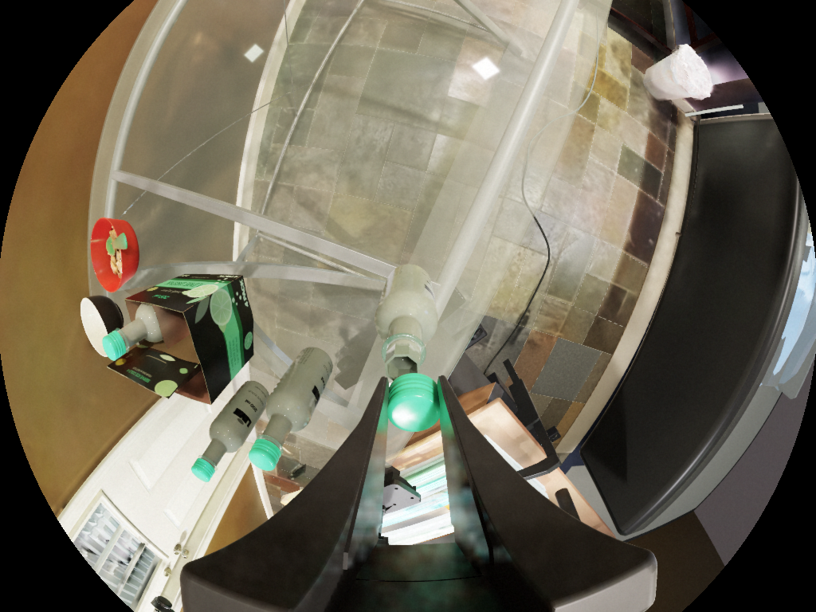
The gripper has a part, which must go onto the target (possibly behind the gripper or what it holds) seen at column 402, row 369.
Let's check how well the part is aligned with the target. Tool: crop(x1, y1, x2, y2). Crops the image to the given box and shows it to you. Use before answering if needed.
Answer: crop(370, 340, 470, 440)
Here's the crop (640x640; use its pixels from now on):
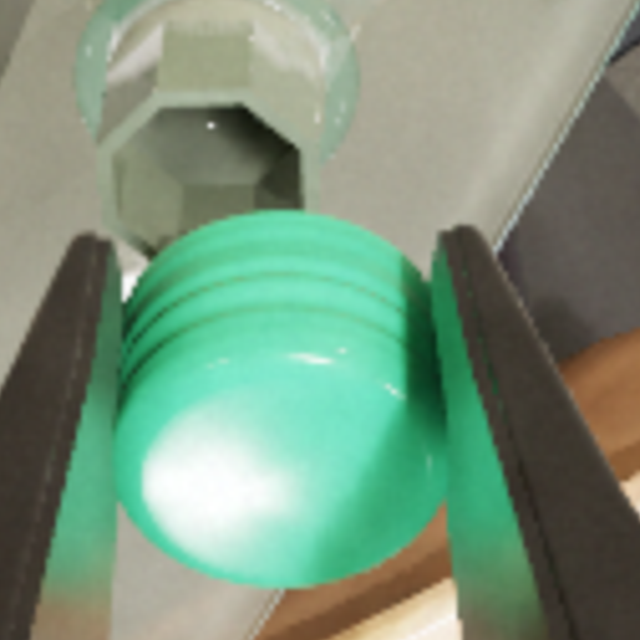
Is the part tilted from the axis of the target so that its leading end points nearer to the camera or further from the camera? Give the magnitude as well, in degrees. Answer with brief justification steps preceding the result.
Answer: Leading end at (280,340)
10 mm back along its center line: (281,424)
If it were straight, that would be at (278,421)
The difference has a component of 2.1 px further from the camera
At about 10.03 px/mm, that's 2.1 / 10.03 = 0.2 mm
Its back end leans asin(0.2 / 10) = 1° that way, so its leading end points nearer to the camera
Final answer: 1° nearer
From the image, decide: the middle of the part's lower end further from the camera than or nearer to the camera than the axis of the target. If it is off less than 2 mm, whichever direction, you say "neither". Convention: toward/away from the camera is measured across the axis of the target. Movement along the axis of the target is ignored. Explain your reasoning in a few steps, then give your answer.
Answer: Leading end at (280,340), target at (208,186)
Gap along the axis ≈ 15.2 mm
Pushed straight on, it lands at (281,231)
Its miss has a component of 42.4 px further from the camera
Scale that way ≈ 9.66 px/mm
Offset = 42.4 / 9.66 = 4.4 mm
Final answer: further
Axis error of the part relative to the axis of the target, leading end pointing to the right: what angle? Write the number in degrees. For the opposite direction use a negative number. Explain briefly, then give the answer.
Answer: Leading end at (280,340)
10 mm back along its center line: (281,424)
If it were straight, that would be at (278,421)
The difference has a component of 2.7 px to the right
At about 13.39 px/mm, that's 2.7 / 13.39 = 0.2 mm
Its back end leans asin(0.2 / 10) = 1° that way, so its leading end points to the left
Final answer: -1
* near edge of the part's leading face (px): (288,208)
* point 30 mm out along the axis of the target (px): (190,415)
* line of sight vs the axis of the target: 33°
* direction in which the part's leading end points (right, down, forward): [0.01, -0.37, 0.93]
